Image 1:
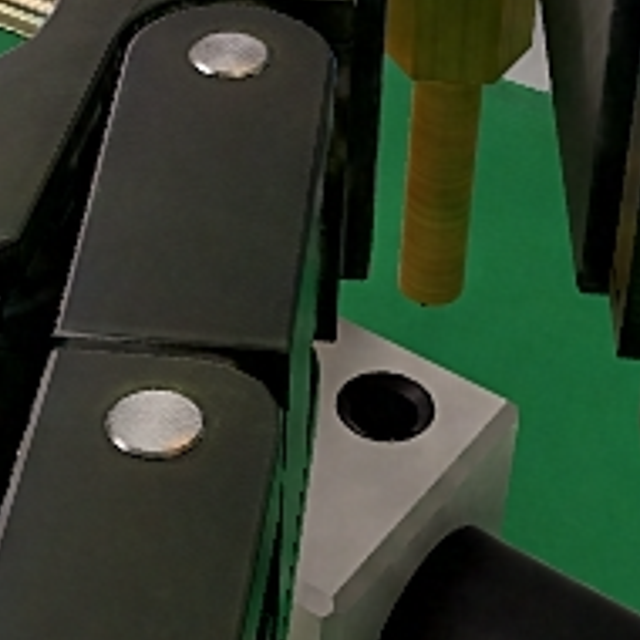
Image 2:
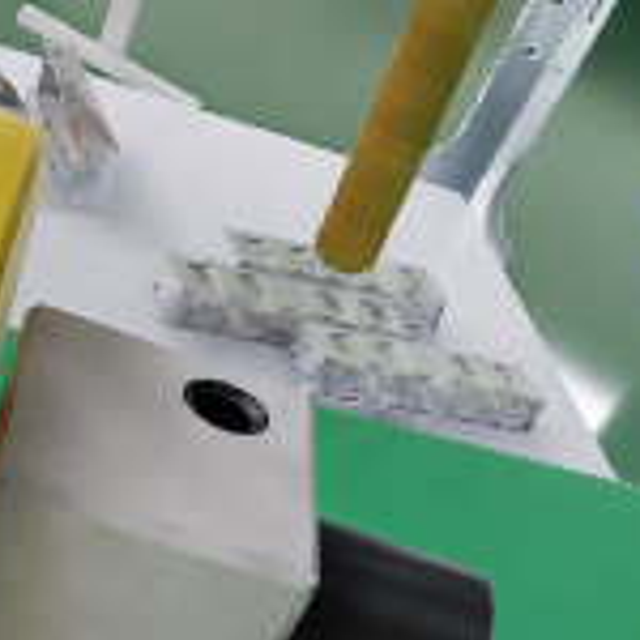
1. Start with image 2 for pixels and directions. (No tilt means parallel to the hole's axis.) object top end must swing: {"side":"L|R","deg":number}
{"side":"R","deg":2}
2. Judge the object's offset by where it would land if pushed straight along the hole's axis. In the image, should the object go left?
Yes
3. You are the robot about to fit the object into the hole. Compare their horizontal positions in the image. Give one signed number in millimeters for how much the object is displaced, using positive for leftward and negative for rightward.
-3.5 mm
